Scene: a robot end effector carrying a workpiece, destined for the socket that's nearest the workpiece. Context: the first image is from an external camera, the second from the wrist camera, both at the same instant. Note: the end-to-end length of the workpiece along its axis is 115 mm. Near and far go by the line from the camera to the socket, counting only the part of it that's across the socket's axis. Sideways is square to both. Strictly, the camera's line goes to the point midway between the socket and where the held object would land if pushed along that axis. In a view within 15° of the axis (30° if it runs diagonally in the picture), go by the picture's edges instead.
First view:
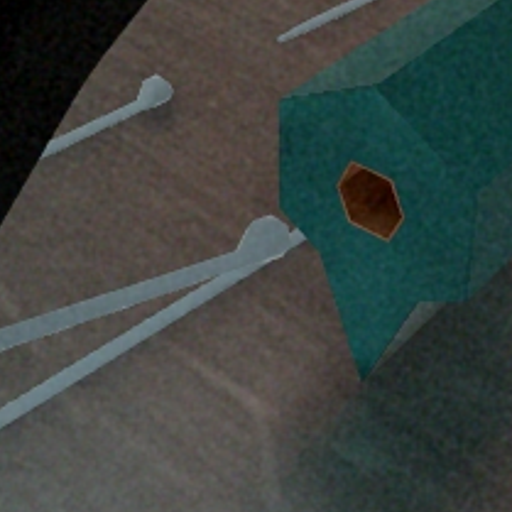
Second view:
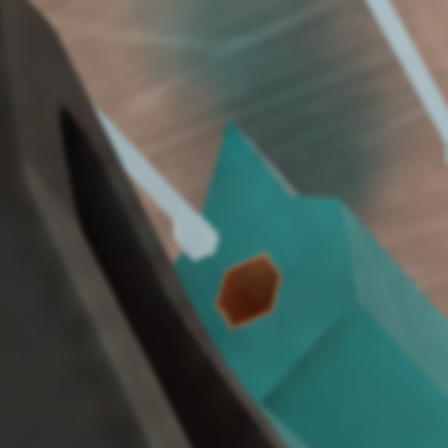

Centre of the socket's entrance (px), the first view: (370, 201)
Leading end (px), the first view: (284, 233)
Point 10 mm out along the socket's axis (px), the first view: (316, 244)
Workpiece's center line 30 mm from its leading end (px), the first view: (44, 312)
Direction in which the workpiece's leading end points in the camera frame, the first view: [0.62, -0.20, 0.76]
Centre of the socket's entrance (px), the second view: (248, 290)
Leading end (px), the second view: (205, 245)
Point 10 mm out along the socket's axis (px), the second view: (205, 247)
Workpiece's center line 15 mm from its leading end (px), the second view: (153, 192)
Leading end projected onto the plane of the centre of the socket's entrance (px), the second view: (263, 303)
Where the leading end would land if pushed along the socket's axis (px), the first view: (358, 176)
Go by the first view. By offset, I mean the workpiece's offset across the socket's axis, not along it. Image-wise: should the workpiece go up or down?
Down
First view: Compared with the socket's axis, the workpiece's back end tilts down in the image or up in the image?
Up
